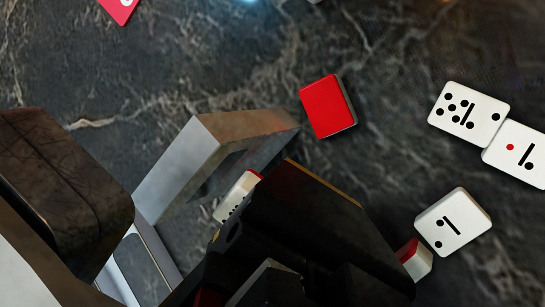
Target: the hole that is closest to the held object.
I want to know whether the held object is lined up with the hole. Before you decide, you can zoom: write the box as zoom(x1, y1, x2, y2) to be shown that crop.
zoom(180, 120, 280, 220)
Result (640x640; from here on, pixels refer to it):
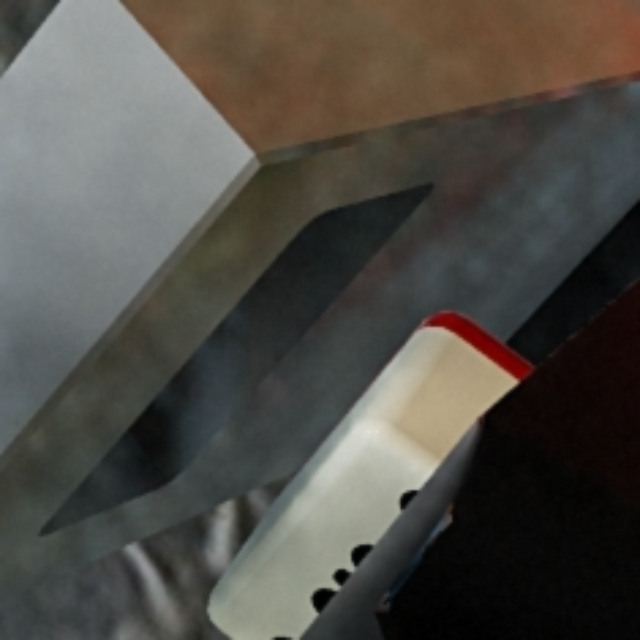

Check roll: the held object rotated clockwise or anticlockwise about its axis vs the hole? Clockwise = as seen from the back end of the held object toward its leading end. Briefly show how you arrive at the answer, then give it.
Across its leading end, its midline runs from [270, 524] to [357, 398]
Matched to the hole, that would run from [288, 502] to [340, 419]
So it's rolled about 21° anticlockwise
Answer: Anticlockwise

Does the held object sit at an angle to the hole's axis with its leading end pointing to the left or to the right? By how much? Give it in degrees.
13 deg left

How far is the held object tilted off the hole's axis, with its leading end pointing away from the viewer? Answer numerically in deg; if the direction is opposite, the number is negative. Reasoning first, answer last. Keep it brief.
If it were straight, the held object would be seen about 79° from end-on
It's seen about 93° from end-on
Its back end leans 93 - 79 = 14° away from the viewer, so its leading end points toward the viewer
Answer: -14

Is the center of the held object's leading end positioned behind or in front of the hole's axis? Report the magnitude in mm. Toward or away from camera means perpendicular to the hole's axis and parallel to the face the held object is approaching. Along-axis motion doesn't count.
0.0 mm

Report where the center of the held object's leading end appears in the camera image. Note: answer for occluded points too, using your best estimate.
[315, 459]

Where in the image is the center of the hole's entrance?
[237, 359]

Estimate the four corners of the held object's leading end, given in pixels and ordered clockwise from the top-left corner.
[445, 292], [358, 420], [192, 617], [277, 493]

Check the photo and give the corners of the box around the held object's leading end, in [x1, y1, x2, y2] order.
[192, 292, 445, 617]

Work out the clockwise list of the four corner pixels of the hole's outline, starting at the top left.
[314, 213], [441, 179], [172, 483], [29, 542]

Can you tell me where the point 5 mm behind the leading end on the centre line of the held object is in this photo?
[373, 502]

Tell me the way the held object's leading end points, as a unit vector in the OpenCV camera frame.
[-0.80, -0.60, -0.08]

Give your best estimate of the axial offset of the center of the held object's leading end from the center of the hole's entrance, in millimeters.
9.0

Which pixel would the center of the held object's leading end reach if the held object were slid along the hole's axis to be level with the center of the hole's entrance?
[232, 363]
